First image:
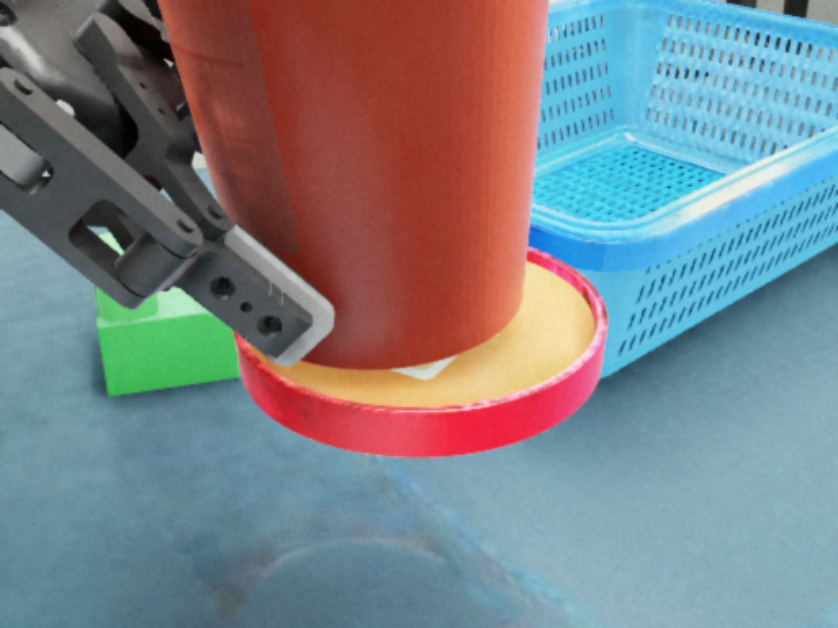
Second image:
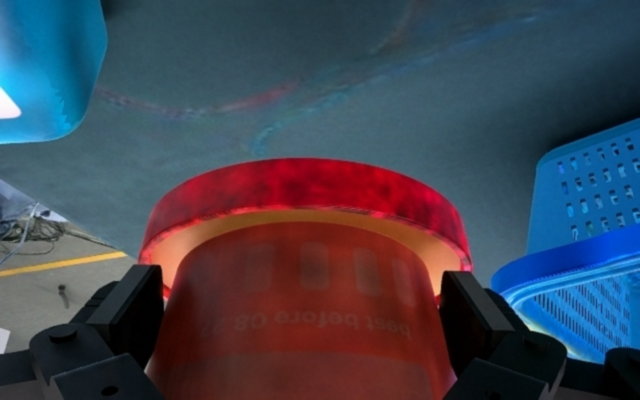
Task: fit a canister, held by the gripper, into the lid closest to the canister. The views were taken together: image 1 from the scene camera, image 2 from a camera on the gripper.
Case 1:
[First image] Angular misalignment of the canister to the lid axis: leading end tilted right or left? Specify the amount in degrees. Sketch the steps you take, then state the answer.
Leading end at [388, 302]
50 mm back along its center line: [372, 150]
If it were straight, that would be at [383, 150]
The difference has a component of 11.0 px left
At about 3.47 px/mm, that's 11.0 / 3.47 = 3.2 mm
Its tail end leans asin(3.2 / 50) = 4° that way, so its leading end points right
=> right, 4°

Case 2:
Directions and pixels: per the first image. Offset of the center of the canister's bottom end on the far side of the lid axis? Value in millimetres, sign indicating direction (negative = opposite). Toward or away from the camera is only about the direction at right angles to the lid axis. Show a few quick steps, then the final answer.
The first image: leading end at [388, 302], lid at [420, 309]
The second image: leading end at [303, 284], lid at [306, 285]
Let g be the gap along the axis, d the offset away from the first image's camera, and s the offset to the right in the first image
s ≈ -9.9 mm
In the first image it looks 2.2 mm out along the axis: 0.88 g + 0.48 d + 0.01 s = 2.2
In the second image it looks -0.9 mm across the axis (right is positive): 1.0 d - 0.03 s = -0.9
Solving: g = 3.3 mm, d = -1.2 mm
=> -1.2
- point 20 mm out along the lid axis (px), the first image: [419, 251]
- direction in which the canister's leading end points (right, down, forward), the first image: [0.08, 0.88, 0.47]
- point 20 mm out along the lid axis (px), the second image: [304, 341]
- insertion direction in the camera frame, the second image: [0.01, -0.86, 0.51]
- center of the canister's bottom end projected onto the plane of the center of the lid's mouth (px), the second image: [303, 275]
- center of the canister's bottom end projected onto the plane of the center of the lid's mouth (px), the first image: [388, 311]

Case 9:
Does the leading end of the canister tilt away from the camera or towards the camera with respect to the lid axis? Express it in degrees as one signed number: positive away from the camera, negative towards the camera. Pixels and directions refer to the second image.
4

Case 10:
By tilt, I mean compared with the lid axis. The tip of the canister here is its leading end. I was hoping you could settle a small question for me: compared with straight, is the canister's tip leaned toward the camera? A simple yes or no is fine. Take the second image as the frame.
No
